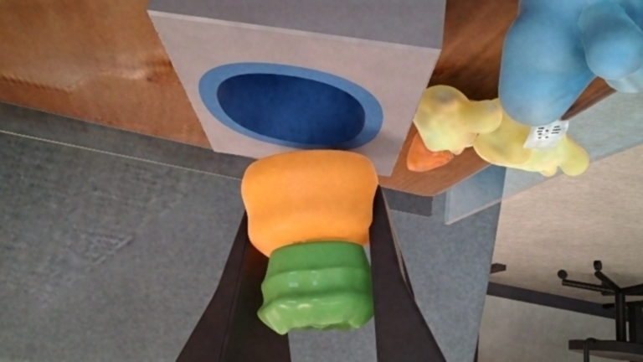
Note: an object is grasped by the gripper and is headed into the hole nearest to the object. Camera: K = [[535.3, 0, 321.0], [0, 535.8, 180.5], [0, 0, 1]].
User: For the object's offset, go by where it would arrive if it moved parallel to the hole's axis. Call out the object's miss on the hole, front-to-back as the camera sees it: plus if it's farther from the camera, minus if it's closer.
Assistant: +13.7 mm
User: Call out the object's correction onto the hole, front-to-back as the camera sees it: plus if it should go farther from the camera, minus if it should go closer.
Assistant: -13.7 mm
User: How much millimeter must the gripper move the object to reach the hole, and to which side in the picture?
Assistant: 7.4 mm to the left
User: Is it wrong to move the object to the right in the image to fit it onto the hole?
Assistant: Yes
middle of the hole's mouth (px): (292,113)
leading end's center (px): (309,172)
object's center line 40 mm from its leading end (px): (318,319)
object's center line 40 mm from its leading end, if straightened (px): (285,318)
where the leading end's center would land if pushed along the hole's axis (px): (315,138)
